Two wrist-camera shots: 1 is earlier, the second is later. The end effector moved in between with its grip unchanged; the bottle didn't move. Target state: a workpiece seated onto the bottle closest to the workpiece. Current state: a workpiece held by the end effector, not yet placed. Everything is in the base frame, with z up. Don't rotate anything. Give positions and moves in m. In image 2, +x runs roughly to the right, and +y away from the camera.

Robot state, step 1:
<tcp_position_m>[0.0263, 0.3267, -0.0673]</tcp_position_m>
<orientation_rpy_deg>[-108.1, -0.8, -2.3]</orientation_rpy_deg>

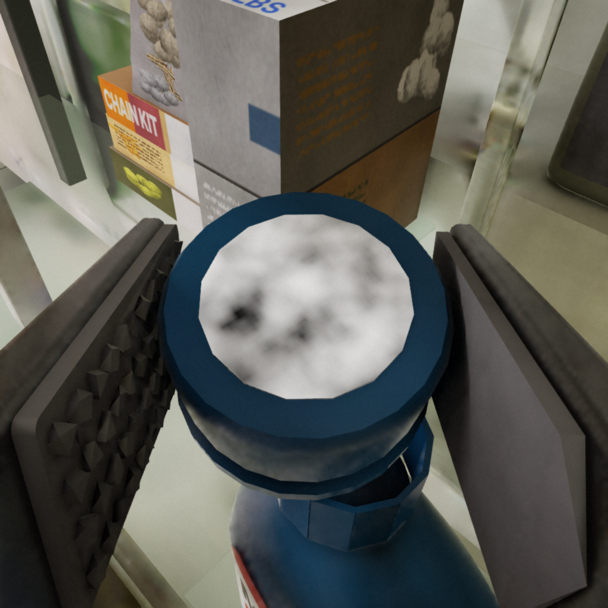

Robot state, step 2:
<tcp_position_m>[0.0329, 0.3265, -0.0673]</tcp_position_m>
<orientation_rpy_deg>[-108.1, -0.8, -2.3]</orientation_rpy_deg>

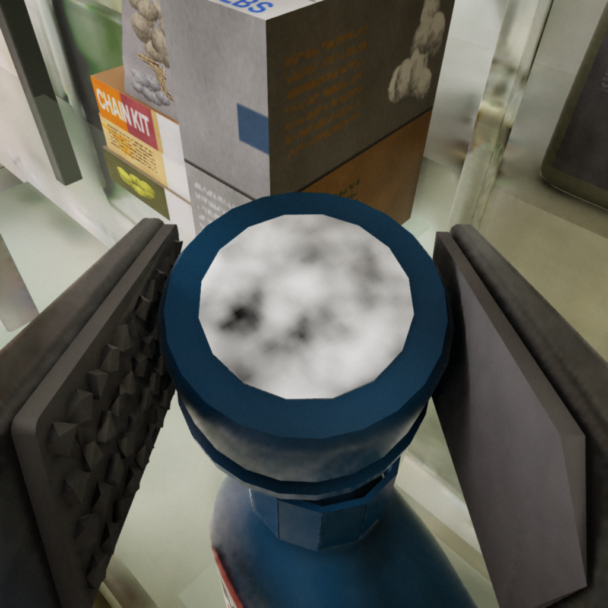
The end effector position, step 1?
[0.0263, 0.3267, -0.0673]
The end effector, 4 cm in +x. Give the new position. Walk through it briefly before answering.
Now at [0.0329, 0.3265, -0.0673]
Move by [0.0400, 0.0000, 0.0000]
x: 0.0329 + 0.0400 = 0.0729
y: 0.3265 + 0.0000 = 0.3265
z: -0.0673 + 0.0000 = -0.0673
So: [0.0729, 0.3265, -0.0673]
